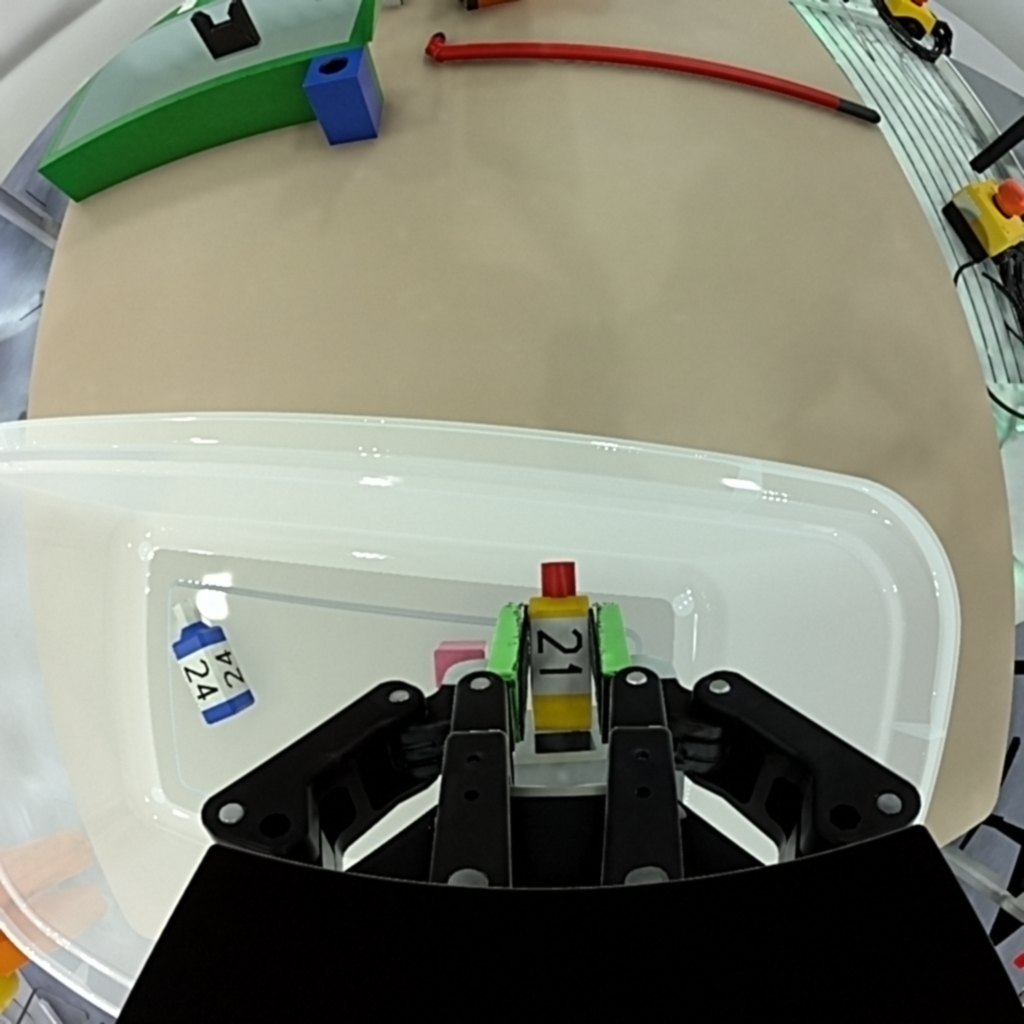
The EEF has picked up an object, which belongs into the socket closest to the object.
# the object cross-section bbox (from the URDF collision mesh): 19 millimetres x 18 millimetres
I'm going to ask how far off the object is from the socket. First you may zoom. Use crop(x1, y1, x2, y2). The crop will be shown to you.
crop(430, 510, 760, 840)
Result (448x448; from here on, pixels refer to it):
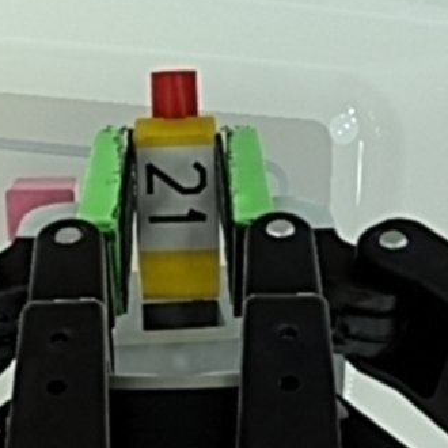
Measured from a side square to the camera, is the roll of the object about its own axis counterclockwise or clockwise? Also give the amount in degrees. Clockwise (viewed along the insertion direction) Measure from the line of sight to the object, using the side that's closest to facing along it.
Clockwise, 1.4°
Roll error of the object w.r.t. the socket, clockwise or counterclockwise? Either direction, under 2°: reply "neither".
Clockwise
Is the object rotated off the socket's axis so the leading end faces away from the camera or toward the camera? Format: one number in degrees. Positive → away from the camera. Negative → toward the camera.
-5.1
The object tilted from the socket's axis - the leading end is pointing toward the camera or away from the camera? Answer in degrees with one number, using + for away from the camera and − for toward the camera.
-5.1
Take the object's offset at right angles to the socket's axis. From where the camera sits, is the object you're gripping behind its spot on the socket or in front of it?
In front
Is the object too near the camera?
Yes
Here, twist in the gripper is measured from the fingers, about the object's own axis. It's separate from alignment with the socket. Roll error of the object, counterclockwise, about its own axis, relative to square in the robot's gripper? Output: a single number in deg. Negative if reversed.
-1.0
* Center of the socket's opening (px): (182, 314)
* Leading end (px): (180, 299)
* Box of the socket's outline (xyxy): [141, 298, 226, 331]
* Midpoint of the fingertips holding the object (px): (176, 170)
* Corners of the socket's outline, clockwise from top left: (141, 303), (217, 298), (226, 326), (142, 331)
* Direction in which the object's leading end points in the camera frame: [0.03, 0.99, -0.15]
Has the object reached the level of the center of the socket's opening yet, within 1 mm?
No
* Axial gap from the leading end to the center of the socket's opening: 6.4 mm
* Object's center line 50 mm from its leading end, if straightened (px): (173, 96)
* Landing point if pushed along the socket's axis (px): (180, 323)
